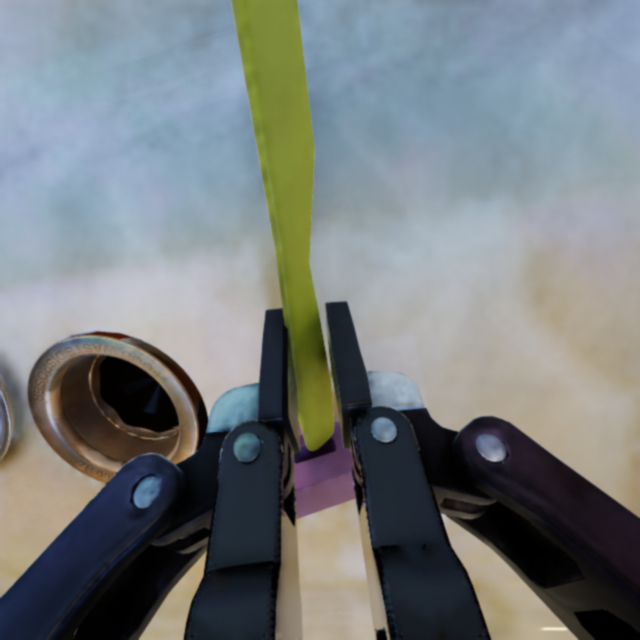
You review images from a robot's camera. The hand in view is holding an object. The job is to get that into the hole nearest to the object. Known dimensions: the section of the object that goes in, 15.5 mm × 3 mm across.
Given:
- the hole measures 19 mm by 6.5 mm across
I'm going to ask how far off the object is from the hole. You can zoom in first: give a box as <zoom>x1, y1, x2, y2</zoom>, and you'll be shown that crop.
<zoom>250, 370, 390, 510</zoom>
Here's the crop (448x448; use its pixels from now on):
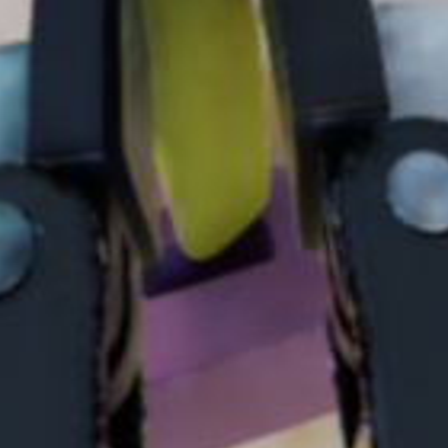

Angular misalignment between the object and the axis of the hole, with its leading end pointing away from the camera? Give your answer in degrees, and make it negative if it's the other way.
-3

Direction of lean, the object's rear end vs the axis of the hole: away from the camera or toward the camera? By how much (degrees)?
Away, 3°

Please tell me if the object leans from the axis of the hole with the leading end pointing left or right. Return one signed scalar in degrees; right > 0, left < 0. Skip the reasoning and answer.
-1

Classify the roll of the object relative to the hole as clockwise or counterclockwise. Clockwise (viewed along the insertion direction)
Counterclockwise

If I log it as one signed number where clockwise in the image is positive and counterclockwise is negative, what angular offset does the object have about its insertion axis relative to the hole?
-28°

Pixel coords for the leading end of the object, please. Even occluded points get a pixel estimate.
(228, 233)

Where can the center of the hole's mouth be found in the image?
(205, 257)

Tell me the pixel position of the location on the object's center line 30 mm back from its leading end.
(205, 74)

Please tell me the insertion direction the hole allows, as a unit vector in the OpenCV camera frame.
[0.09, 0.78, 0.61]

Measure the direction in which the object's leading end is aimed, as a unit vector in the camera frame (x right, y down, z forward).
[0.09, 0.82, 0.56]

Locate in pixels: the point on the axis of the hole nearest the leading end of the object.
(200, 234)

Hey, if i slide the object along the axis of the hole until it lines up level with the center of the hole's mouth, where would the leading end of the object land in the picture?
(232, 255)

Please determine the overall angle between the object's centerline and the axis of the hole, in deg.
4°
